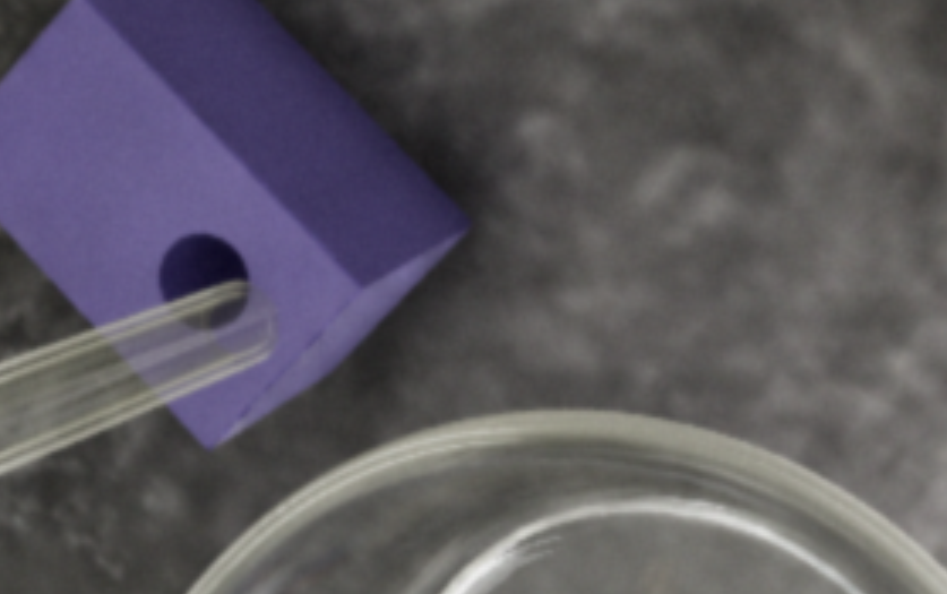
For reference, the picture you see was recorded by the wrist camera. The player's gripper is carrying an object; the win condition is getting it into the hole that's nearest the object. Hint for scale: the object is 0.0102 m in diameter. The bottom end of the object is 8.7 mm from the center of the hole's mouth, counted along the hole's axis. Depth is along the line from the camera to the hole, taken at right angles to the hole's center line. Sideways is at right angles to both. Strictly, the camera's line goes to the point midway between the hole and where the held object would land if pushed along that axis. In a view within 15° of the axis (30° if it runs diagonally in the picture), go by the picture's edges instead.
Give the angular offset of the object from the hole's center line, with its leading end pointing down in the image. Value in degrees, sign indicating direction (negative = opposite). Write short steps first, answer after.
Leading end at [240, 323]
50 mm back along its center line: [45, 399]
If it were straight, that would be at [51, 428]
The difference has a component of 27.9 px up in the image
At about 9.97 px/mm, that's 27.9 / 9.97 = 2.8 mm
Its back end leans asin(2.8 / 50) = 3° that way, so its leading end points down in the image
So: 3

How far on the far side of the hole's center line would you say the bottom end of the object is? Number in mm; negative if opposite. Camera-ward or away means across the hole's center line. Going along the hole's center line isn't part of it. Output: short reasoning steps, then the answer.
Leading end at [240, 323], hole at [204, 282]
Gap along the axis ≈ 8.7 mm
Pushed straight in, it lands at [268, 307]
Its miss has a component of 44.8 px towards the camera
Scale that way ≈ 7.41 px/mm
Offset = 44.8 / 7.41 = 6.0 mm
So: -6.0

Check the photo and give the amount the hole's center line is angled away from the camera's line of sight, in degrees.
26 degrees

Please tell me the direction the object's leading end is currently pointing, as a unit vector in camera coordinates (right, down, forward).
[0.40, -0.03, 0.92]

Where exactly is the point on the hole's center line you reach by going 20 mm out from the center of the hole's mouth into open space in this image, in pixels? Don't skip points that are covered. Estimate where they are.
[135, 316]

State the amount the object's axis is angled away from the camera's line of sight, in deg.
25 degrees

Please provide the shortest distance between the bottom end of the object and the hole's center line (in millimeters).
8.8 mm
